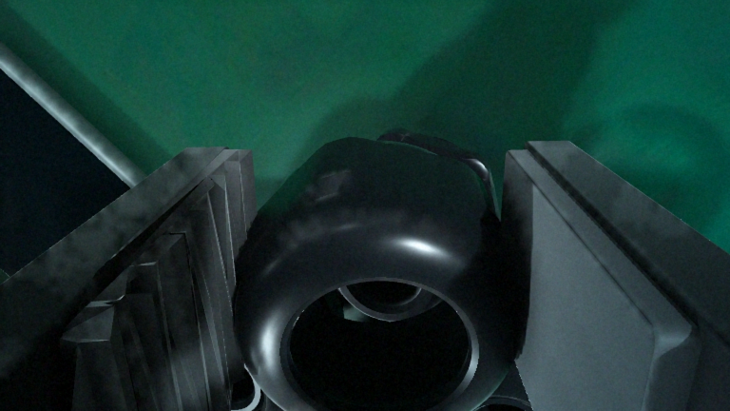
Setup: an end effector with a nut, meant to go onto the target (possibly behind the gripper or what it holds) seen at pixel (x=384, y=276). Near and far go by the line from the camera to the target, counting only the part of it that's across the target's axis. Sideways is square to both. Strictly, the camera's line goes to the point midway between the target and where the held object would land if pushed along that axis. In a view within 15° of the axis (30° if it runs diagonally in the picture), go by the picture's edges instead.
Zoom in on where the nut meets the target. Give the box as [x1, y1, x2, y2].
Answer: [170, 1, 580, 411]
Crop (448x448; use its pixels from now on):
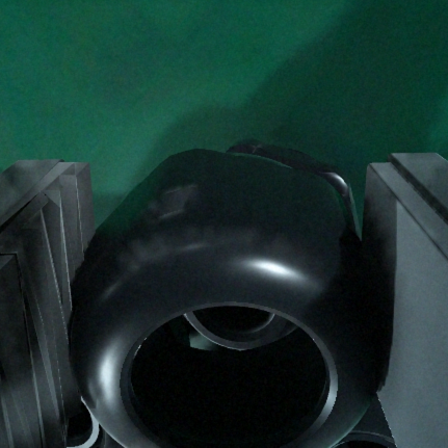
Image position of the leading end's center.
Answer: [225, 266]
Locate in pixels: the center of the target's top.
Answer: [234, 301]
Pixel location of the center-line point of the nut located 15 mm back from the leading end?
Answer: [227, 326]
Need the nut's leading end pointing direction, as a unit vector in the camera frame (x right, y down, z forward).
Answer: [0.01, -0.47, 0.88]
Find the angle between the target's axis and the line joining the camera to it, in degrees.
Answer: 33°
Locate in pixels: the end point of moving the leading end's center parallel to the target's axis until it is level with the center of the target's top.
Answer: [239, 242]
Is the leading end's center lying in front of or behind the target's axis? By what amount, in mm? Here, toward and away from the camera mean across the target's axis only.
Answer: in front, 10.9 mm
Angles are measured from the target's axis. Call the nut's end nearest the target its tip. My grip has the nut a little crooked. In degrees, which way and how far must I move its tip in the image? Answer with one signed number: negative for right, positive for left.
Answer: -17°
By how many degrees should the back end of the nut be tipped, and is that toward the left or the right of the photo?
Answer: 17°, toward the left.
